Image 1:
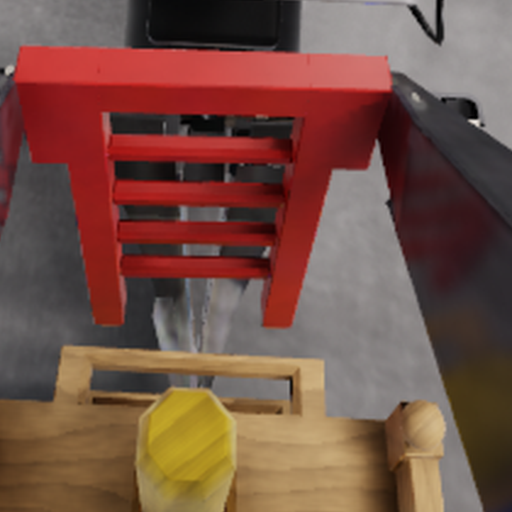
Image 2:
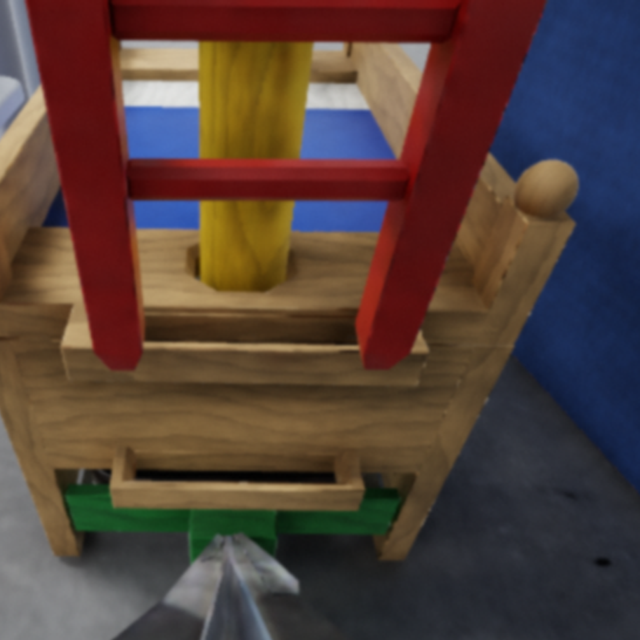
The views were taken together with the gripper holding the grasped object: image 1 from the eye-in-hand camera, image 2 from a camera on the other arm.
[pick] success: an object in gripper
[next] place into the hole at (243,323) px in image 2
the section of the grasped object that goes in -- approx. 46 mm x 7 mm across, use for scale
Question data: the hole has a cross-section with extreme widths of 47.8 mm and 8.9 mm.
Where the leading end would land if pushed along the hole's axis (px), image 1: (192, 322)
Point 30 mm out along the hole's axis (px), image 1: (193, 345)

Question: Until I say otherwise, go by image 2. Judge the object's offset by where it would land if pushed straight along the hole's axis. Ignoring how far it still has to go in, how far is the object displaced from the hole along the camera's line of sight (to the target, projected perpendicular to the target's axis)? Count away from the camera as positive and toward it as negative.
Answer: -13.6 mm

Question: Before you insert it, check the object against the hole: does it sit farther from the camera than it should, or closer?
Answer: Closer
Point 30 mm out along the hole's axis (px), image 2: (254, 145)
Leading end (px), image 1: (192, 318)
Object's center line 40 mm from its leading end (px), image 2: (276, 73)
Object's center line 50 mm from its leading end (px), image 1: (197, 221)
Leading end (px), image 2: (249, 362)

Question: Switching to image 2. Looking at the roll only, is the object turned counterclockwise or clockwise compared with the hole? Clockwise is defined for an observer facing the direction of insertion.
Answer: Counterclockwise

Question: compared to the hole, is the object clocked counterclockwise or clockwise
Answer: counterclockwise
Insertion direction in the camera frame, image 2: [-0.01, 0.69, 0.72]
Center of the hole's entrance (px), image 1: (190, 385)

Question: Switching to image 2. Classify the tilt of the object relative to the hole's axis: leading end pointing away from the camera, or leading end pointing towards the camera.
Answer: Away

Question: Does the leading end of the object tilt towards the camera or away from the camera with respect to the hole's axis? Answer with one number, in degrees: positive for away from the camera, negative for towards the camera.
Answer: 3
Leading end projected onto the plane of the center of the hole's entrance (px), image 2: (248, 375)

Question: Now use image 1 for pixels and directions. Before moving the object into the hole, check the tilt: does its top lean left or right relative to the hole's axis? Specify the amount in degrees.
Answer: 0°

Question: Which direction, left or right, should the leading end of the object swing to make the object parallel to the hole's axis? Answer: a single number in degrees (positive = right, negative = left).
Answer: 0
